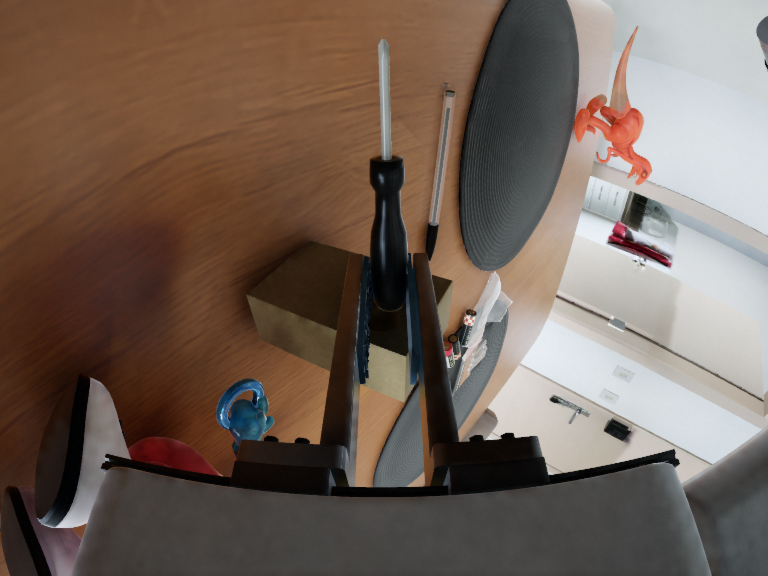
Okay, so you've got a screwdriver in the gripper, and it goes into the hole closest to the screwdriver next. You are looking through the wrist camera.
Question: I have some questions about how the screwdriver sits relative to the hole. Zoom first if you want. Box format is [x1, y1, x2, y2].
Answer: [260, 140, 470, 350]
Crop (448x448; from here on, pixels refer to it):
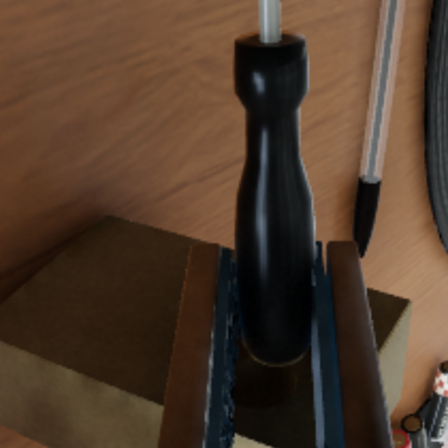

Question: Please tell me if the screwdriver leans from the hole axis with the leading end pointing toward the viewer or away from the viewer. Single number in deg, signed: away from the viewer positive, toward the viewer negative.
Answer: -3

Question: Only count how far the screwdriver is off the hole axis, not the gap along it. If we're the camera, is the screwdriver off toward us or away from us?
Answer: away from us

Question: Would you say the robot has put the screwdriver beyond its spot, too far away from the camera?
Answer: Yes
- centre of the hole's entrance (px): (258, 381)
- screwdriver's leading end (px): (277, 352)
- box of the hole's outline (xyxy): [220, 355, 297, 408]
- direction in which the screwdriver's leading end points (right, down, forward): [0.03, 0.81, 0.59]
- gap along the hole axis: 6 mm
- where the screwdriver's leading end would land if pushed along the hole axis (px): (278, 373)
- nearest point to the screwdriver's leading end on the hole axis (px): (257, 360)
